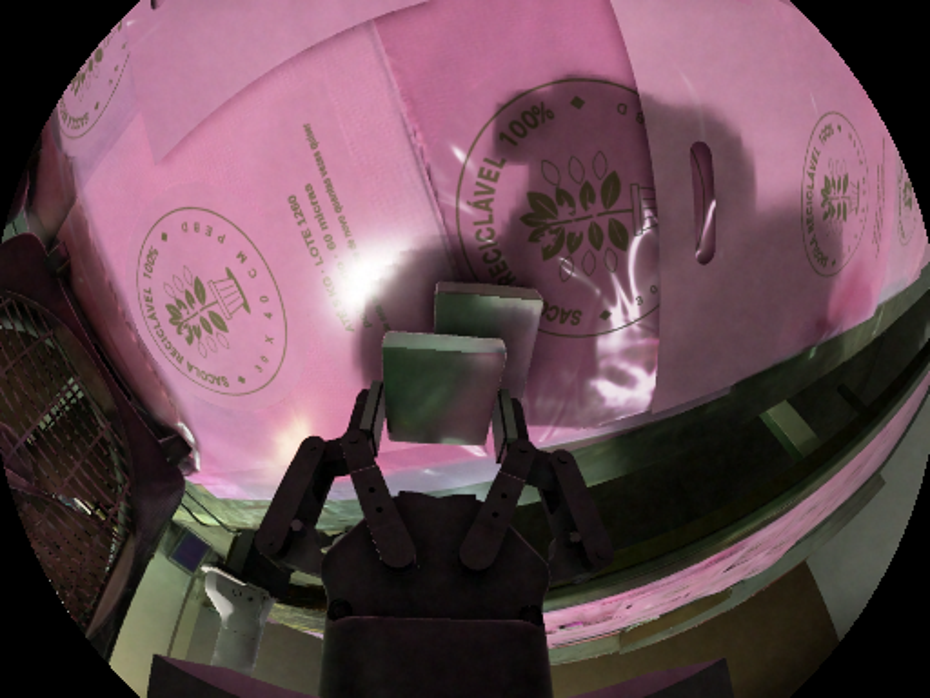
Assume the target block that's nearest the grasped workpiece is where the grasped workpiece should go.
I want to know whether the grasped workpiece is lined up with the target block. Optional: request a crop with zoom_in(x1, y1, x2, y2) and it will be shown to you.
zoom_in(340, 170, 660, 490)
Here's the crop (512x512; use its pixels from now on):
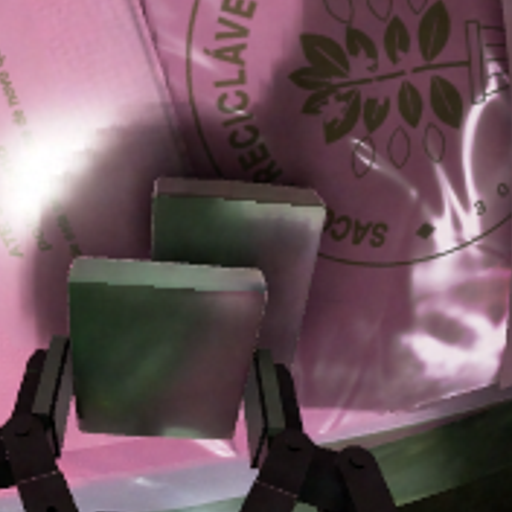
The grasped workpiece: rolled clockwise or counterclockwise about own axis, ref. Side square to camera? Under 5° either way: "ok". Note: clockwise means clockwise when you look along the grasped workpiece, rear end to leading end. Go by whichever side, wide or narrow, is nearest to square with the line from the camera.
ok
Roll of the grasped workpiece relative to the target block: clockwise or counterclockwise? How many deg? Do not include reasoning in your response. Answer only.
Clockwise, 0.8°
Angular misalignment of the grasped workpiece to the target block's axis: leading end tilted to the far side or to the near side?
Near side
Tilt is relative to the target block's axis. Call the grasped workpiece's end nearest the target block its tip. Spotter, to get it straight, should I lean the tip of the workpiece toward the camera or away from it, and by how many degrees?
Away from the camera, 4.3°
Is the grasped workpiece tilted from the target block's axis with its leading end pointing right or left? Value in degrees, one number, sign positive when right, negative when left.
-0.6
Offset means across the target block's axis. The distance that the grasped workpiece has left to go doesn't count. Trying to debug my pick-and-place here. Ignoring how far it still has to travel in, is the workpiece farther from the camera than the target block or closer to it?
Farther
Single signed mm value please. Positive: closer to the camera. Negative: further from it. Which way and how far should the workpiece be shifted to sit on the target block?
11.9
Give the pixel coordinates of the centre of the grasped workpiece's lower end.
x=161, y=345
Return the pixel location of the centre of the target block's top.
x=228, y=307
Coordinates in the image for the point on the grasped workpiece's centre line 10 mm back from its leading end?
x=160, y=365
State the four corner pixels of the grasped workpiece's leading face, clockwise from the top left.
x=72, y=254, x=262, y=266, x=231, y=415, x=81, y=407
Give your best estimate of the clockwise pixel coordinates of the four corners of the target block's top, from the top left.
x=153, y=193, x=329, y=207, x=286, y=394, x=145, y=388
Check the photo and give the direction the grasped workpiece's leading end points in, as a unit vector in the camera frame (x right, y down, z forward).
[-0.03, -0.58, 0.81]
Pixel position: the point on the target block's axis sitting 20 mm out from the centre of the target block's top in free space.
x=233, y=342
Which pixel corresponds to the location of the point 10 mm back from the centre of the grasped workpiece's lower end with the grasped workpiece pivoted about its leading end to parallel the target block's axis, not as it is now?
x=160, y=364
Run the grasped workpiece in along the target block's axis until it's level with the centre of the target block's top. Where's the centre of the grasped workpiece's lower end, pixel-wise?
x=162, y=336
